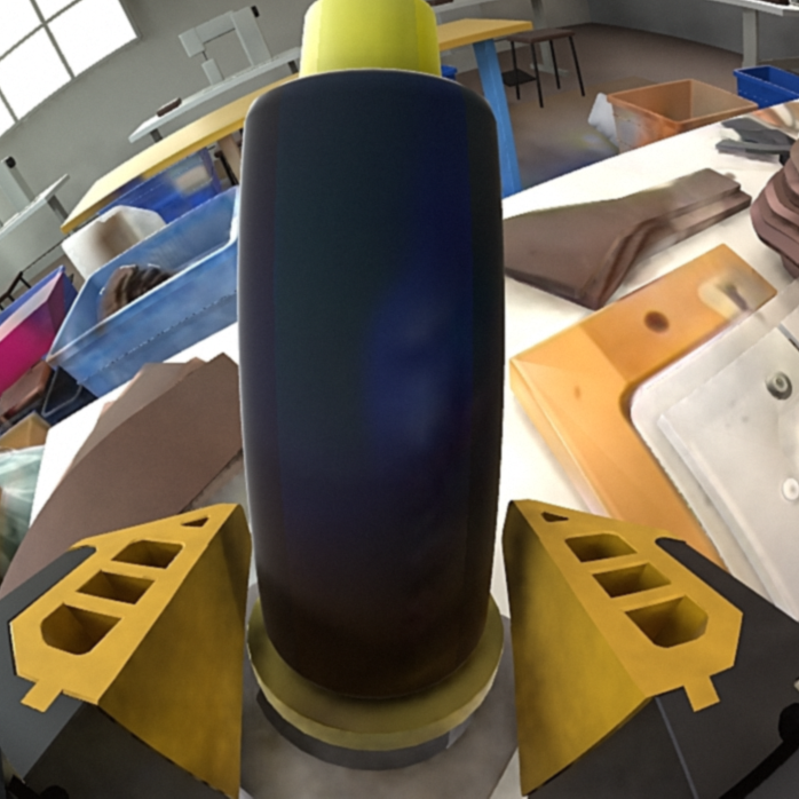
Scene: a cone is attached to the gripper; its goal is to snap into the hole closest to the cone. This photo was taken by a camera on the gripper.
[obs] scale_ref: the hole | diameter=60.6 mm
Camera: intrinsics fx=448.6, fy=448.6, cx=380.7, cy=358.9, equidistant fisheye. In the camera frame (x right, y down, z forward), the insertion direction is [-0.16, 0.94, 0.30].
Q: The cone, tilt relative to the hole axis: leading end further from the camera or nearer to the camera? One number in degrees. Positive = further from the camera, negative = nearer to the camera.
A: 2
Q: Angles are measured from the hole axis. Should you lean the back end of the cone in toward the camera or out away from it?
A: away
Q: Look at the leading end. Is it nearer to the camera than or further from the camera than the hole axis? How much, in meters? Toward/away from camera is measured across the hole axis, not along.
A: 0.0000 m
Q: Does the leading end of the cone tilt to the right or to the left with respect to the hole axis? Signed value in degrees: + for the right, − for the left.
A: 9
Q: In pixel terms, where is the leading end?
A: (375, 643)
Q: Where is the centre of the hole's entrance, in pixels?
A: (367, 668)
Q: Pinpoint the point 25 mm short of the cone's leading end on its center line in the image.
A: (374, 575)
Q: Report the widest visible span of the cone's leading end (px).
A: 244
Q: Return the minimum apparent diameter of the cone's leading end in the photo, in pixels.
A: 186
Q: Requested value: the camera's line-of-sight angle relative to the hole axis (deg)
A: 34
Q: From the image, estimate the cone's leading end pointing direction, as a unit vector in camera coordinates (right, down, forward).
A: [0.00, 0.95, 0.30]
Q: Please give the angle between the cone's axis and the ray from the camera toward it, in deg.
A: 36
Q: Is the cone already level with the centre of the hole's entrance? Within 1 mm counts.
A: no
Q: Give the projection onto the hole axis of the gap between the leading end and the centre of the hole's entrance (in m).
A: 0.0124
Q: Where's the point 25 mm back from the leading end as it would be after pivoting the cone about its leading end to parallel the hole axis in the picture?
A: (394, 576)
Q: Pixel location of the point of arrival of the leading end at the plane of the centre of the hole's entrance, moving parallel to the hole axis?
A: (368, 668)
